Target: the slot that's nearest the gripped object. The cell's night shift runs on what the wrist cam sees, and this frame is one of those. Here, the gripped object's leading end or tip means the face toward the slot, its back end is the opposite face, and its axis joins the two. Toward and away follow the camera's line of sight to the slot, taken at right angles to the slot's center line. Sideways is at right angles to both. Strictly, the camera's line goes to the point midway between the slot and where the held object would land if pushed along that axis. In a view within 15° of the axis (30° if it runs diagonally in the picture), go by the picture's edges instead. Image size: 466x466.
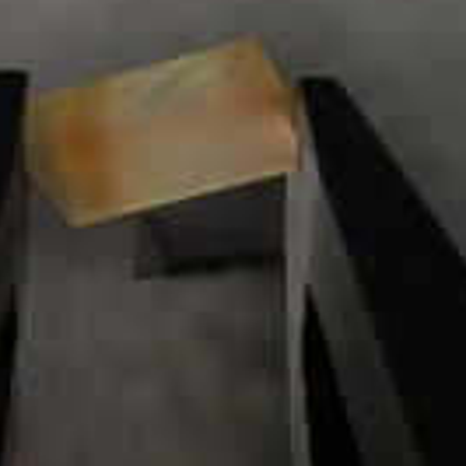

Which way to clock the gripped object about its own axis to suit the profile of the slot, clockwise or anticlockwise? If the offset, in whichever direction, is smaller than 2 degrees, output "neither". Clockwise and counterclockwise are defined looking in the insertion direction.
clockwise

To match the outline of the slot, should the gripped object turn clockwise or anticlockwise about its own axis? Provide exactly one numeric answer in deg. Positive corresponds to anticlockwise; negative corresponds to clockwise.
-6.5

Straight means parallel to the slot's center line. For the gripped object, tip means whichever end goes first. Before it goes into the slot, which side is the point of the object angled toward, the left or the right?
It's angled toward the right.

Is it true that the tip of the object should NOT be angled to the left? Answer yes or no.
no

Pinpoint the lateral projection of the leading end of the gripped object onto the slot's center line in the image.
(221, 152)

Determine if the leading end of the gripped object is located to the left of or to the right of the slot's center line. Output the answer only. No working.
left

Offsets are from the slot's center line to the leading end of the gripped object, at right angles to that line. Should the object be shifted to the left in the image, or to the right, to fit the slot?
It should be shifted to the right.

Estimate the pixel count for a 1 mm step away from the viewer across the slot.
10.5

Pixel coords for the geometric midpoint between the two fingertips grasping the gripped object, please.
(161, 134)

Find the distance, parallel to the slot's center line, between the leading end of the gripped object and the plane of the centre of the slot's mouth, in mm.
12 mm

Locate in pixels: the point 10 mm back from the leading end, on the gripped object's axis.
(141, 106)

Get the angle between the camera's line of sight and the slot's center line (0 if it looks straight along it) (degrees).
34.6 degrees

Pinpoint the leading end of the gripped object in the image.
(190, 177)

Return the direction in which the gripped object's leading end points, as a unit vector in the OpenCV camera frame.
[0.33, 0.64, 0.69]

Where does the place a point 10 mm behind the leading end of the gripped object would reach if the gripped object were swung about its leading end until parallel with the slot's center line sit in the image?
(149, 102)

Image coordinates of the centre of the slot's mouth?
(264, 234)

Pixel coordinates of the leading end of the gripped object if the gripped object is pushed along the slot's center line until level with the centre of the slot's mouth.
(235, 257)

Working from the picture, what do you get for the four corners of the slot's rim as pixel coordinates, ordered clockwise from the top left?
(138, 215), (397, 186), (397, 253), (132, 281)
